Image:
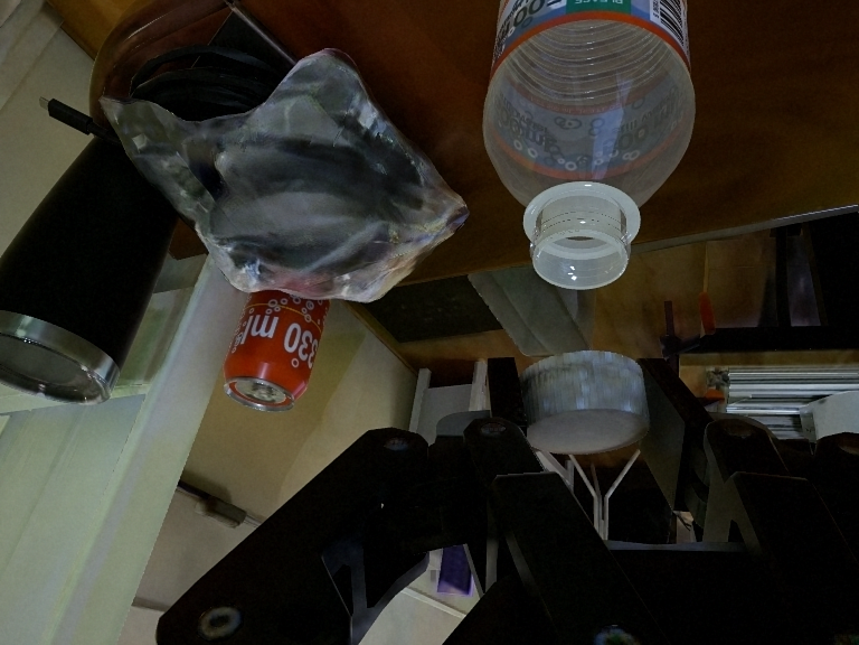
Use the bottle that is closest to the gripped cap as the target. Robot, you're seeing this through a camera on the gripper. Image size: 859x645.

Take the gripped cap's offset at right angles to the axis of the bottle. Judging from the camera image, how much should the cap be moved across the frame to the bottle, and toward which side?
1.0 mm toward the left

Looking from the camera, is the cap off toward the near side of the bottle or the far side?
Far side

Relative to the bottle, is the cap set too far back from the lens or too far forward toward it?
Too far back from the lens, 3.9 mm.

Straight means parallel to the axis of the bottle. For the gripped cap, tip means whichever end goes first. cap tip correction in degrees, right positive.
9

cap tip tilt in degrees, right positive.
-9

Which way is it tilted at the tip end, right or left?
left
